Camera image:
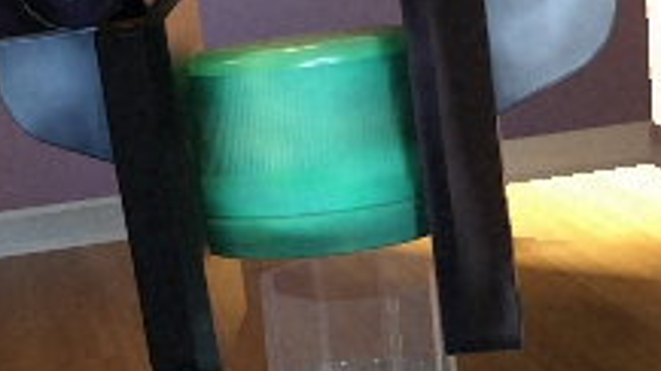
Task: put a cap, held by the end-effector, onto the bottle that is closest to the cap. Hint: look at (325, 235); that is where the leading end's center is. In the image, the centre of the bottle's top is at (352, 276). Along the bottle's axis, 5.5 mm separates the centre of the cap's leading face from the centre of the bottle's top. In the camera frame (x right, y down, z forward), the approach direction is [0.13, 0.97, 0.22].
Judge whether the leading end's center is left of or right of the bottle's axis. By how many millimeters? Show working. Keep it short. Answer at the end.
Leading end at (325, 235), bottle at (352, 276)
Gap along the axis ≈ 5.5 mm
Pushed straight on, it lands at (329, 286)
Its miss has a component of 22.9 px left
Scale that way ≈ 9.64 px/mm
Offset = 22.9 / 9.64 = 2.4 mm
Answer: 2.4 mm left
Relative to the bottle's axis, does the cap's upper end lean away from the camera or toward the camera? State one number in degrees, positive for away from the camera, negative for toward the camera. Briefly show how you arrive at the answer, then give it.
If it were straight, the cap would be seen about 75° from end-on
It's seen about 81° from end-on
Its upper end leans 81 - 75 = 6° away from the camera, so its leading end points toward the camera
Answer: 6
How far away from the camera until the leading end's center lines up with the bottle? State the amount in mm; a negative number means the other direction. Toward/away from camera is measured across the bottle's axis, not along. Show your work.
Leading end at (325, 235), bottle at (352, 276)
Gap along the axis ≈ 5.5 mm
Pushed straight on, it lands at (329, 286)
Its miss has a component of 7.9 px toward the camera
Scale that way ≈ 2.77 px/mm
Offset = 7.9 / 2.77 = 2.9 mm
Answer: 2.9
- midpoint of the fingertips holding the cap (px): (340, 335)
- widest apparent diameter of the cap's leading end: 250 px
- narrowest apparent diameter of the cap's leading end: 41 px
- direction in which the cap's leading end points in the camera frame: [0.14, 0.98, 0.12]
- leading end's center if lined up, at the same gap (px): (347, 226)
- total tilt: 6°
